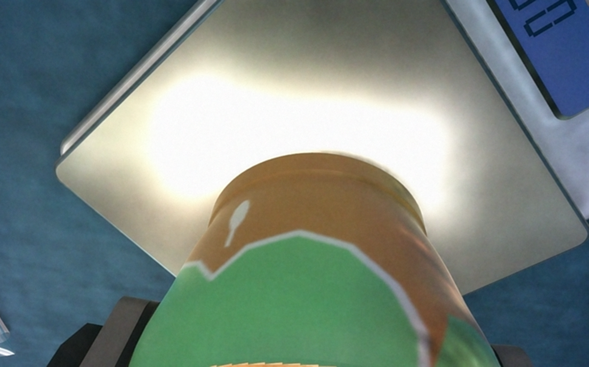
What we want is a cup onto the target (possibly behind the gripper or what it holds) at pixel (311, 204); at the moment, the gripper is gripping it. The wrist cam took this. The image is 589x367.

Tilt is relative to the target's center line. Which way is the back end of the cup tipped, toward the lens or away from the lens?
Away from the lens
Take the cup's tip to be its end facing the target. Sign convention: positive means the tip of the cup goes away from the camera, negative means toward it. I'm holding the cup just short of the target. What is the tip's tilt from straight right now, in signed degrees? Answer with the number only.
-8
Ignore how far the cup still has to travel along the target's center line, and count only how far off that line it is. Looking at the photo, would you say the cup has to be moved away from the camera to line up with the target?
No
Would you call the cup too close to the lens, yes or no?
No
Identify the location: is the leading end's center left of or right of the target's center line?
right
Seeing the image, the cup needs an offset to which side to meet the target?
The left
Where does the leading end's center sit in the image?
(313, 235)
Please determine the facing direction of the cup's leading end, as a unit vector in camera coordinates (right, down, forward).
[0.11, -0.64, 0.76]
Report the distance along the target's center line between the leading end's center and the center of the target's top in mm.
10.5 mm
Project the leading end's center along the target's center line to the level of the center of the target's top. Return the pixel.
(314, 208)
